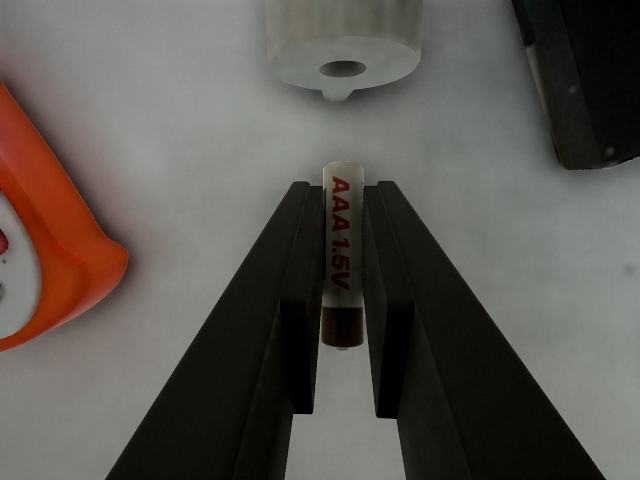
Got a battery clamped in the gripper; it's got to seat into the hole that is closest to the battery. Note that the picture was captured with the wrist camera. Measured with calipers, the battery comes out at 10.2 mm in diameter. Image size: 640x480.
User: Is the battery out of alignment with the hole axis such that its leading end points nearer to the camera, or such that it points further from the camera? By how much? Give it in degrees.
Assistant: Further, 19°
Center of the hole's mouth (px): [342, 69]
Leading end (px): [343, 167]
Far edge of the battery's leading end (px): [343, 174]
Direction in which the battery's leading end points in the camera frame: [0.01, -0.99, 0.13]
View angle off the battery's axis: 69°
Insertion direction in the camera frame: [-0.01, -0.98, -0.20]
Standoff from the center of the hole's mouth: 22.7 mm
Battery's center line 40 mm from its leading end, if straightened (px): [342, 314]
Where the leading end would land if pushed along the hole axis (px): [343, 70]
